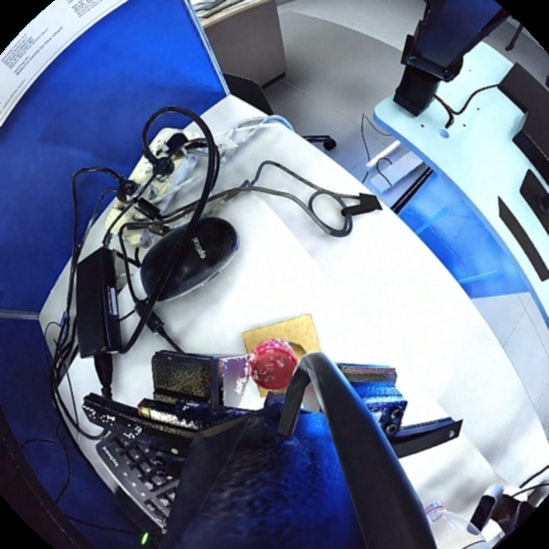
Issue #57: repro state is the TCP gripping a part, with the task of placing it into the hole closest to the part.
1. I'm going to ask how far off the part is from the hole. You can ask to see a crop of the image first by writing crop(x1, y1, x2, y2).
crop(200, 280, 320, 400)
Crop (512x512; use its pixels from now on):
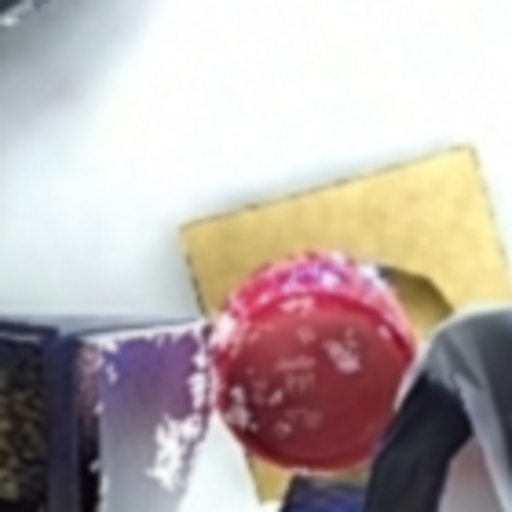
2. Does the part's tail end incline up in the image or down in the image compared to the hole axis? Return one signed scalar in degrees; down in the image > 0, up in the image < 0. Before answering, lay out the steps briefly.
Leading end at [312, 339]
10 mm back along its center line: [311, 362]
If it were straight, that would be at [302, 351]
The difference has a component of 11.5 px down in the image
At about 6.12 px/mm, that's 11.5 / 6.12 = 1.9 mm
Its tail end leans asin(1.9 / 10) = 11° that way, so its leading end points up in the image
So: 11
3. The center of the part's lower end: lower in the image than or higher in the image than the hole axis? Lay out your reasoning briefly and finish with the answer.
Leading end at [312, 339], hole at [375, 352]
Gap along the axis ≈ 31.6 mm
Pushed straight in, it lands at [336, 308]
Its miss has a component of 43.7 px up in the image
Scale that way ≈ 4.94 px/mm
Offset = 43.7 / 4.94 = 8.8 mm
So: Higher
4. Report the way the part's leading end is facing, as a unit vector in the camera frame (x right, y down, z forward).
[0.00, -0.04, 1.00]
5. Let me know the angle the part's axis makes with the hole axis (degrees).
14
